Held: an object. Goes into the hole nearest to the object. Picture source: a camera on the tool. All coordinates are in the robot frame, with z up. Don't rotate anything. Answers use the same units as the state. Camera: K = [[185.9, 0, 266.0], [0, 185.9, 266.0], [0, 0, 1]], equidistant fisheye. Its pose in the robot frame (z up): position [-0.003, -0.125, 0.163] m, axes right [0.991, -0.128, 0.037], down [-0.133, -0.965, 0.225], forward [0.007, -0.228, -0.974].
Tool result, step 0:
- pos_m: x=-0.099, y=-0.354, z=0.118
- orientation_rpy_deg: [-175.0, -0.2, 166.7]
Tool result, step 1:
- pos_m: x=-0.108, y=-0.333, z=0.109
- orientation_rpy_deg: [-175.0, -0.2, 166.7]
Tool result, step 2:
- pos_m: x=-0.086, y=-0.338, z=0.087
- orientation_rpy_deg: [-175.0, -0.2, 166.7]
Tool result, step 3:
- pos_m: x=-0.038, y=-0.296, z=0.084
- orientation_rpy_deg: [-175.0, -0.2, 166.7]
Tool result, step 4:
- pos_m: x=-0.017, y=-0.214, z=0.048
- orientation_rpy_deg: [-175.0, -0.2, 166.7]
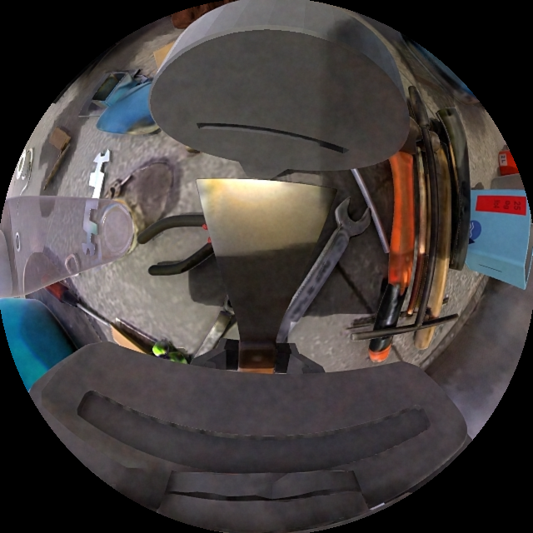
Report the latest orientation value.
[-175.0, -0.2, 166.7]
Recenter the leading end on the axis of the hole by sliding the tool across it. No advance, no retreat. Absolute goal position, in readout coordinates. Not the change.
x=-0.017, y=-0.214, z=0.052
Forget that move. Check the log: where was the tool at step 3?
x=-0.038, y=-0.296, z=0.084
